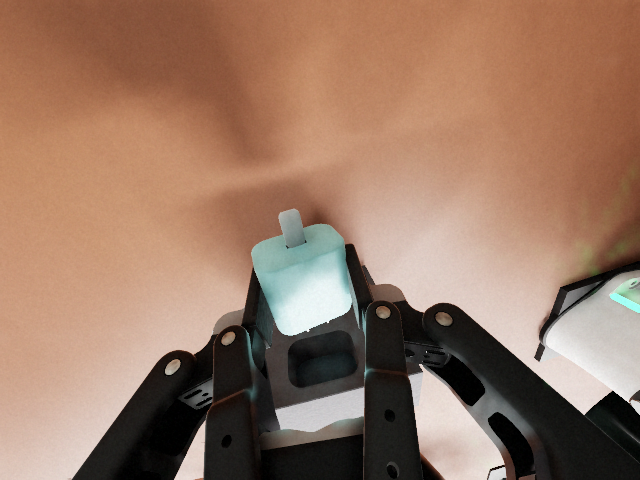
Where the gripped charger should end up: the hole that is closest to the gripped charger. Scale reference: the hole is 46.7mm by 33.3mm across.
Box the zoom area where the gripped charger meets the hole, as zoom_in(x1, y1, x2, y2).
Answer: zoom_in(180, 100, 490, 410)
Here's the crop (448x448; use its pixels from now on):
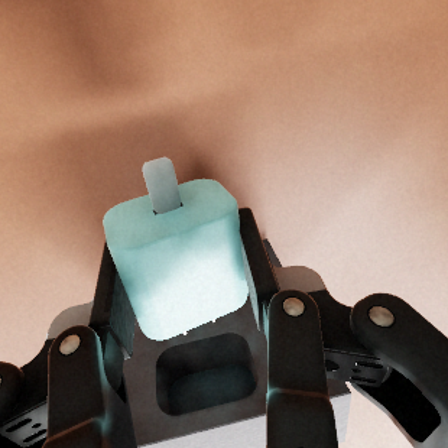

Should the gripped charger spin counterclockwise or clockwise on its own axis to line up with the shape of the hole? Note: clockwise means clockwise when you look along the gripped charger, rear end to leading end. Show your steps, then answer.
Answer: Across its leading end, its midline runs from (181, 329) to (213, 316)
Matched to the hole, that would run from (181, 327) to (214, 319)
So it's rolled about 12° counterclockwise
So: Clockwise

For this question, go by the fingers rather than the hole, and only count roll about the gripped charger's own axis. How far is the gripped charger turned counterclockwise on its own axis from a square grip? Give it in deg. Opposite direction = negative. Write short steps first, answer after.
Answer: Across its leading end, its midline runs from (181, 329) to (213, 316)
Square in the fingers, that would run from (181, 325) to (214, 320)
So it's rolled about 16° counterclockwise
So: +16

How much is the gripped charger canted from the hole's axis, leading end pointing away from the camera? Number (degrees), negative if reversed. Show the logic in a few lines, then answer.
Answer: Leading end at (197, 323)
50 mm back along its center line: (173, 226)
If it were straight, that would be at (171, 227)
The difference has a component of 0.5 px farther from the camera
At about 1.66 px/mm, that's 0.5 / 1.66 = 0.3 mm
Its rear end leans asin(0.3 / 50) = 0° that way
So: 0
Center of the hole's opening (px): (204, 370)
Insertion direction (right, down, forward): [0.17, 0.84, 0.52]
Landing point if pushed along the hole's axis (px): (209, 367)
